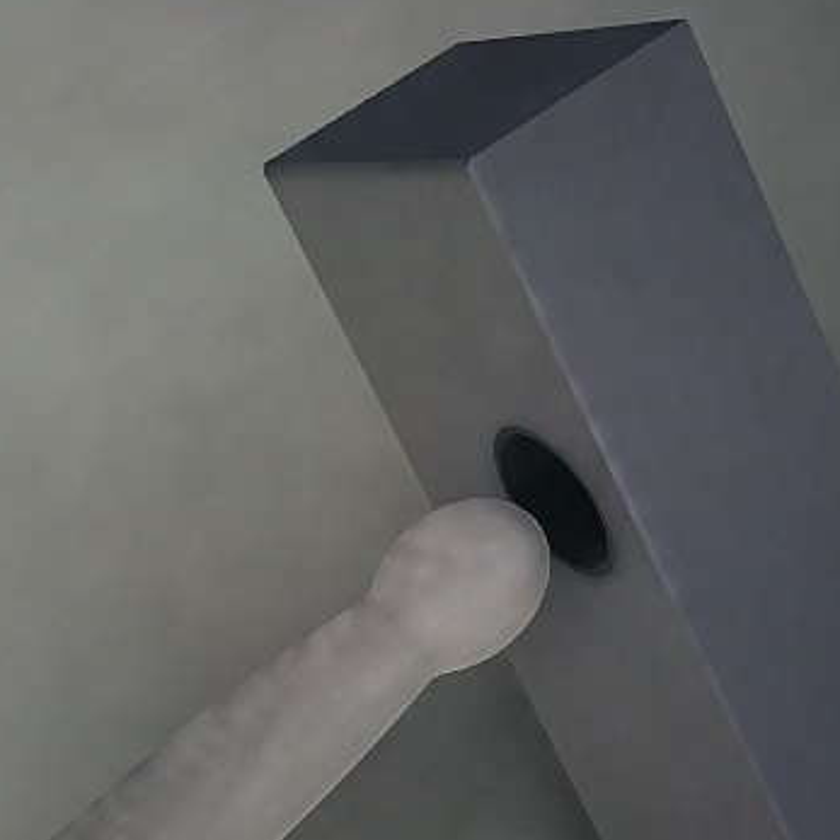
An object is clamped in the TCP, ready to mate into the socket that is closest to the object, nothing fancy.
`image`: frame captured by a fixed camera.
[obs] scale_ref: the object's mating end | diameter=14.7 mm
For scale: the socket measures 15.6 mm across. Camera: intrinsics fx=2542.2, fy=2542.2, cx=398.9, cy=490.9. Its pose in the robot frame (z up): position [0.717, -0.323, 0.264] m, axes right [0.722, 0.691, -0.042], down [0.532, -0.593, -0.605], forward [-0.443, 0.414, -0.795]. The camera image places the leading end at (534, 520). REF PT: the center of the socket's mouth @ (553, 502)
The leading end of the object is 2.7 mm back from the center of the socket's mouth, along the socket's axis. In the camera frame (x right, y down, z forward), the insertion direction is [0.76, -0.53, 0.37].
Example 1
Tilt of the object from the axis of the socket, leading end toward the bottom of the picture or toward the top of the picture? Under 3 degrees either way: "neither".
up
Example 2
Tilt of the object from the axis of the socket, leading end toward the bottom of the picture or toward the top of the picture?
up
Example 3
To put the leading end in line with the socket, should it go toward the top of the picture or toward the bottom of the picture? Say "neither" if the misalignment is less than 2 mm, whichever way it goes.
neither
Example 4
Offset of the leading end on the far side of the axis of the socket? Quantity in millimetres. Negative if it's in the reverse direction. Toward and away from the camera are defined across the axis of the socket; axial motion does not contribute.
+0.3
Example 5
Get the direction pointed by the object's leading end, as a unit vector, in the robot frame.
[0.10, 0.98, 0.19]
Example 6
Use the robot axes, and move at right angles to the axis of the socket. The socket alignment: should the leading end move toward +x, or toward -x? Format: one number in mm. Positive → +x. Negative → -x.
-0.2
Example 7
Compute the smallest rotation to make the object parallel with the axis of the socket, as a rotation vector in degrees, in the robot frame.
[-11, 1, 0]
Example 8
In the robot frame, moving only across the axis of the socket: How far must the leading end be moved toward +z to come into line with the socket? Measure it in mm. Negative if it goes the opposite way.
+0.4
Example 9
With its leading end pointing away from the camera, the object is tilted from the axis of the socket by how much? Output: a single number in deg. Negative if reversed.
-9
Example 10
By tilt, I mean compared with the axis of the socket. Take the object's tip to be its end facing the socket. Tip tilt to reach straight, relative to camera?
9° away from the camera.
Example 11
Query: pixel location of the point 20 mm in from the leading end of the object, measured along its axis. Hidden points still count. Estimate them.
(380, 654)
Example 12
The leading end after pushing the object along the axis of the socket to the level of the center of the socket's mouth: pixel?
(554, 505)
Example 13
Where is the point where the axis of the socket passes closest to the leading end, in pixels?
(532, 516)
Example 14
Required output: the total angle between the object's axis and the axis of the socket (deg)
11
